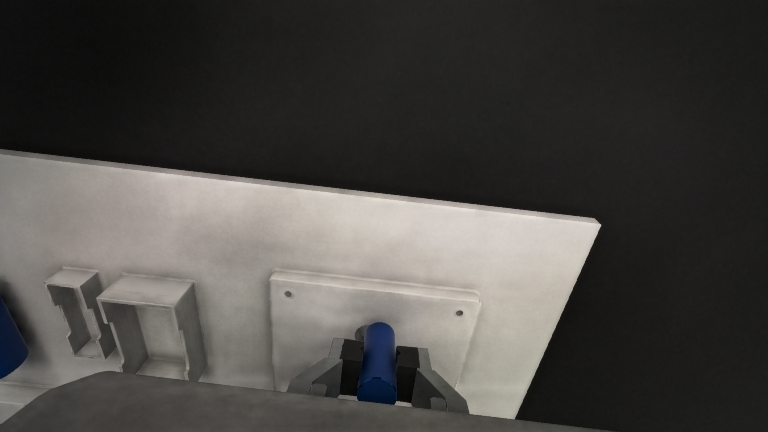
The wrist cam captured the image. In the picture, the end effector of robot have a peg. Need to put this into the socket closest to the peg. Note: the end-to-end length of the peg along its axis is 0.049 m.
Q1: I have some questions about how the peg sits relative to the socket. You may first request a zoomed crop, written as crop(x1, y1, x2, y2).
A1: crop(280, 212, 500, 432)
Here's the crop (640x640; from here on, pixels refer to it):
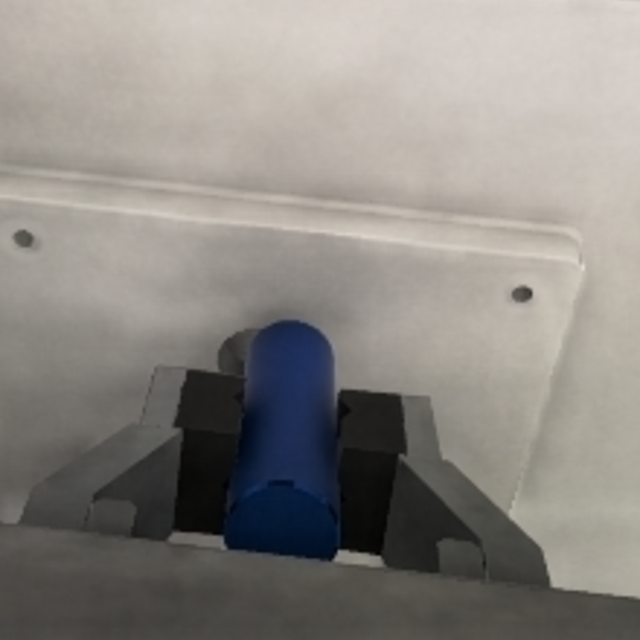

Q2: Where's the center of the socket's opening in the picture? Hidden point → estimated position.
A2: (262,362)

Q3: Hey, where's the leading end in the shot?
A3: (290,360)

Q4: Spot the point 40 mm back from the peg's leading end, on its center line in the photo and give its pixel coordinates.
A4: (283,495)

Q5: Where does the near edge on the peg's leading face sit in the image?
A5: (293,319)

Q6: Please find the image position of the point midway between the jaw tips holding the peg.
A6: (288,412)

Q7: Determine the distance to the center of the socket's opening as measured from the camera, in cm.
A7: 21.0 cm

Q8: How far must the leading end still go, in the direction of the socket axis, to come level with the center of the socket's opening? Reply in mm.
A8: 5.7 mm

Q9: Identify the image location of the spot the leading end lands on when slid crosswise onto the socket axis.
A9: (260,385)

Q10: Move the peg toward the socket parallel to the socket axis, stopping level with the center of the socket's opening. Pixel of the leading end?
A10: (291,337)

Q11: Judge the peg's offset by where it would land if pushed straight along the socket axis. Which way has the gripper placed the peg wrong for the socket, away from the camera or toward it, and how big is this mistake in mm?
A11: Toward the camera, 7.0 mm.

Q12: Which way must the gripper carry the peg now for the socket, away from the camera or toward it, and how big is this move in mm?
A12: Away from the camera, 7.0 mm.

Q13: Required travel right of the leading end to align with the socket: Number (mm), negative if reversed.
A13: -5.2

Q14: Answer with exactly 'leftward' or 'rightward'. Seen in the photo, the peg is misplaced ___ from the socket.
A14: rightward

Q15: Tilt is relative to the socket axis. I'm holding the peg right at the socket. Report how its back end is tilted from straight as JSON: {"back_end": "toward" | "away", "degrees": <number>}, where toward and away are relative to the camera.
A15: {"back_end": "toward", "degrees": 18}

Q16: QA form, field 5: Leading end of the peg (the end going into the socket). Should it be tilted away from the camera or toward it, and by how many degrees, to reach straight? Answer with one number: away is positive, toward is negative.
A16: -18°

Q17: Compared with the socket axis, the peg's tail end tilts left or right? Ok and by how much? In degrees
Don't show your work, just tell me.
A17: 0°

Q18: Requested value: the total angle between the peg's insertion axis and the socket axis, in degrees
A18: 18°
